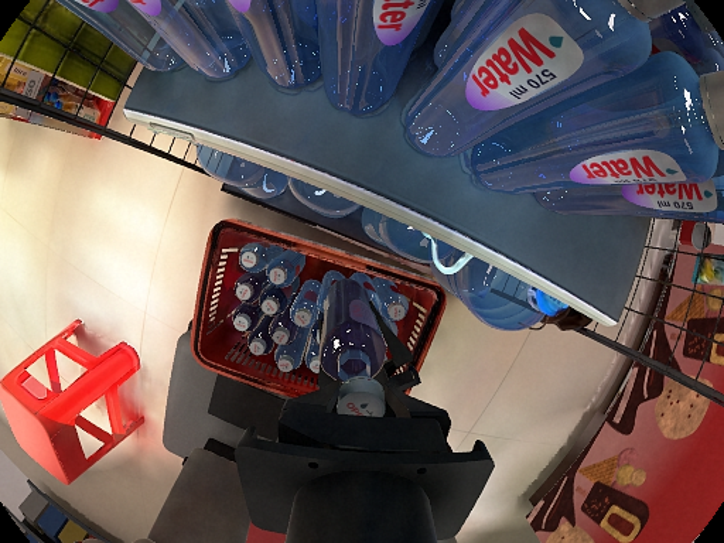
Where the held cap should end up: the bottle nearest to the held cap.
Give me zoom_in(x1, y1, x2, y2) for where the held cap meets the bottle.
zoom_in(280, 290, 430, 440)
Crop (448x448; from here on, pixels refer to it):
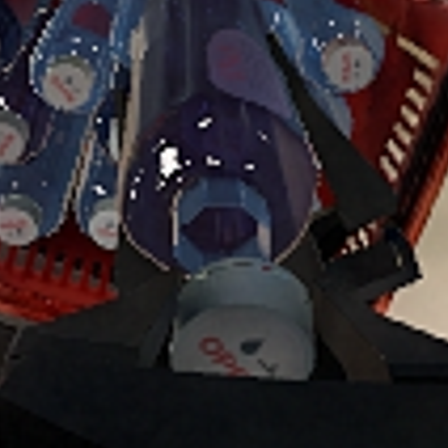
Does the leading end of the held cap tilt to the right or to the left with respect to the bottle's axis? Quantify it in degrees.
5° right
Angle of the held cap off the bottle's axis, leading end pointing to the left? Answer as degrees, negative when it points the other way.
-5
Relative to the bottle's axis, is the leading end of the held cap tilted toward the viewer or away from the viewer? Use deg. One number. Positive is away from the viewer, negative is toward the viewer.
1
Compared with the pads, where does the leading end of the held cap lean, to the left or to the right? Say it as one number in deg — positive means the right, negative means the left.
0
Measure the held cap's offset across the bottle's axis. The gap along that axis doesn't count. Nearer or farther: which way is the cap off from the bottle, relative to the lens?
Farther
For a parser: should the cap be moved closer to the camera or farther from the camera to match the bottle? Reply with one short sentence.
It should be moved closer to the camera.
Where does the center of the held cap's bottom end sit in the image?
x=243, y=313
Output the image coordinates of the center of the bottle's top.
x=222, y=243
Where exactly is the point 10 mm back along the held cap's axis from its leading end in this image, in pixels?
x=242, y=337
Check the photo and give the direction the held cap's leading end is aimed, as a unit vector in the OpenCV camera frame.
[0.01, -0.17, 0.99]
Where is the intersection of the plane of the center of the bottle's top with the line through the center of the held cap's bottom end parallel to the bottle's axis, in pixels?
x=235, y=253
